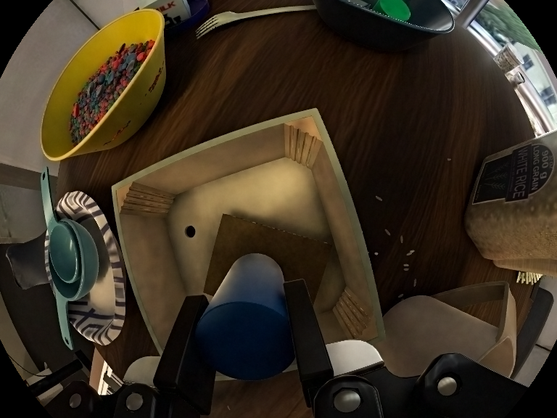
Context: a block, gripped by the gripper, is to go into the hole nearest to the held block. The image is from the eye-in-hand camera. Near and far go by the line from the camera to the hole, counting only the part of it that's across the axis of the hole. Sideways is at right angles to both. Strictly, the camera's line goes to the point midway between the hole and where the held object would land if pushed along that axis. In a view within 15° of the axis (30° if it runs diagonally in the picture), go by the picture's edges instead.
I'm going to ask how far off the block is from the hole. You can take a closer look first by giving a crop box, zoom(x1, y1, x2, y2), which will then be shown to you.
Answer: zoom(140, 230, 310, 400)
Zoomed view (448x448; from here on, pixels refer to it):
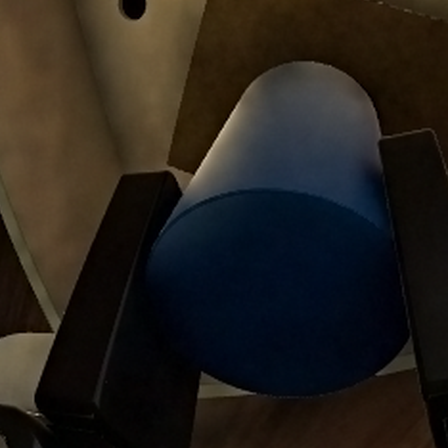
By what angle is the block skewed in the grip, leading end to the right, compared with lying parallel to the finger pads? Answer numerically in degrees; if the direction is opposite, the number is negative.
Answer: -1
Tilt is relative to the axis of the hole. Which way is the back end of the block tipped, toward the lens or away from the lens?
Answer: Away from the lens
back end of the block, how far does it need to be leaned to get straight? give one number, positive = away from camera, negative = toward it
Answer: -2°
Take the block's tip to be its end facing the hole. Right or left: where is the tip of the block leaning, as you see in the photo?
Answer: left
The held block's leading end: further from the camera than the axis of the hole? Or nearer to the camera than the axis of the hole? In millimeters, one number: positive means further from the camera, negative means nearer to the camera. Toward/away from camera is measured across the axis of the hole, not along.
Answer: -6.0
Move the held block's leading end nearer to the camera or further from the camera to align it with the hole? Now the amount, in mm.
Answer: 6.0 mm further
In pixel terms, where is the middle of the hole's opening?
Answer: (317, 129)
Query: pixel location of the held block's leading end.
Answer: (306, 130)
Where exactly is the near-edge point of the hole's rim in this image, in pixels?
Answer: (347, 75)
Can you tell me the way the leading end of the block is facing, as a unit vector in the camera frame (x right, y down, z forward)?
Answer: [-0.05, -0.01, 1.00]
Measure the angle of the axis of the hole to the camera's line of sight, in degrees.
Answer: 16
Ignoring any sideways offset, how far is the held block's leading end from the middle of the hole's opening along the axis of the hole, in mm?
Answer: 25.0 mm
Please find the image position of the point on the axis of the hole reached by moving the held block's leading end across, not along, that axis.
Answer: (301, 159)
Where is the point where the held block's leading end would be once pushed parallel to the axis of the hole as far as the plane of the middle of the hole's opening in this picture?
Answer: (320, 105)
